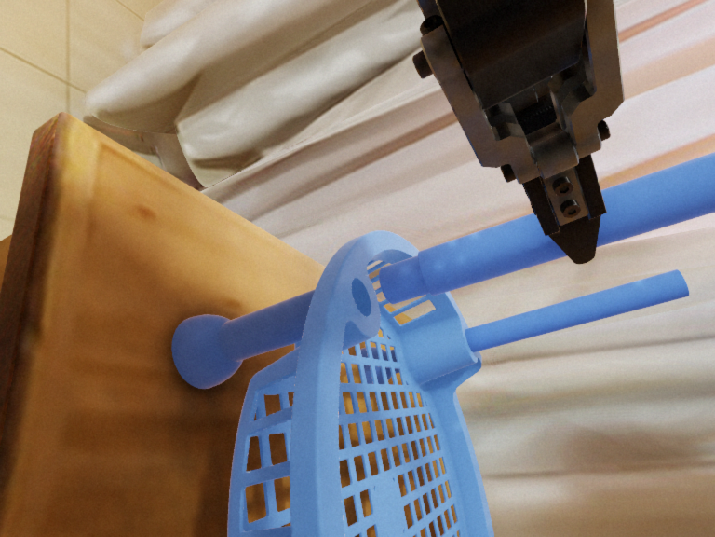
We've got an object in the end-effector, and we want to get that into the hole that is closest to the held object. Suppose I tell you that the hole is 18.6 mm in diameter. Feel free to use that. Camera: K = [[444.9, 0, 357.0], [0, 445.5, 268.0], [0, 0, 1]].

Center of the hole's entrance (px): (361, 297)
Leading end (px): (385, 286)
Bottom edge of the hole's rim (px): (368, 316)
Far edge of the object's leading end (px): (390, 284)
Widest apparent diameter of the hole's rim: 40 px
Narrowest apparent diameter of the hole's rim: 15 px
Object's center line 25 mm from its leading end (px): (436, 270)
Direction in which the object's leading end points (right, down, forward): [-0.89, 0.30, 0.33]
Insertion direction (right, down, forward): [-0.87, 0.32, 0.37]
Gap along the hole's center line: 12.2 mm
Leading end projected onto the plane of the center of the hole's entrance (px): (363, 294)
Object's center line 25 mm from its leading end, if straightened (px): (435, 269)
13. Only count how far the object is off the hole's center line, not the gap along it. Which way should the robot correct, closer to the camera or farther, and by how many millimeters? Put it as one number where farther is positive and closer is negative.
-3.0 mm
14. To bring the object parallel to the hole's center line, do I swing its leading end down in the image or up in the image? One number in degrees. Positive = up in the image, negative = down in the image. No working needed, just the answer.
-1
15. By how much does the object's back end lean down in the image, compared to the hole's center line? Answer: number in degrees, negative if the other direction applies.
+1
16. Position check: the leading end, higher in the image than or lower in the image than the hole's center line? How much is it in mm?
Higher, 1.1 mm
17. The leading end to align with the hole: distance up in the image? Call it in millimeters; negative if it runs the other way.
-1.1
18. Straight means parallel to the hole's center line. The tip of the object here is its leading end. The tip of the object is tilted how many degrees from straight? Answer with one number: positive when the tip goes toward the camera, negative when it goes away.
+3°
